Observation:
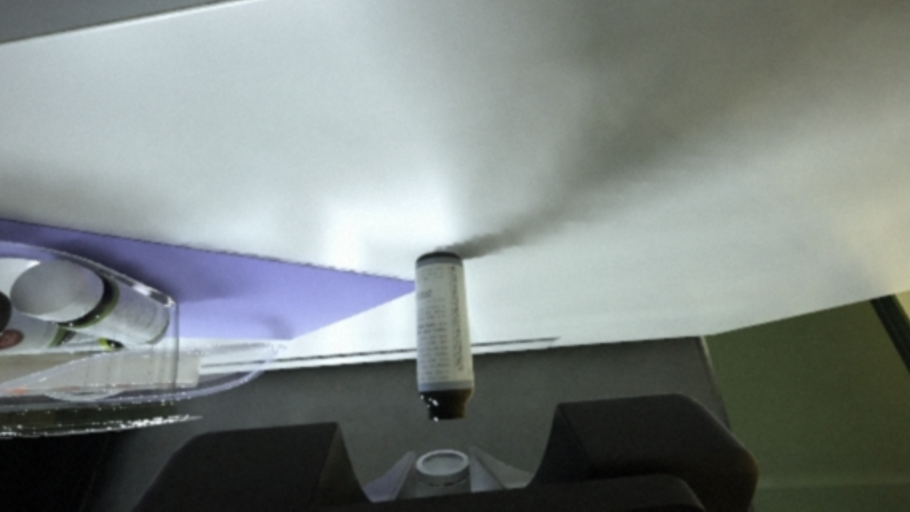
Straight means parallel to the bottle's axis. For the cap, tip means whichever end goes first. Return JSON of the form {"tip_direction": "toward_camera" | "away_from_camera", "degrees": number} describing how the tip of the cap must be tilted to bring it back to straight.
{"tip_direction": "away_from_camera", "degrees": 13}

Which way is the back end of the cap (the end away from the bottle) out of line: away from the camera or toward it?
Away from the camera

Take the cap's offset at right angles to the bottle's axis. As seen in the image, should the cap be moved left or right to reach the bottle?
Right

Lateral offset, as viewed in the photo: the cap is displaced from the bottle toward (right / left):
Left
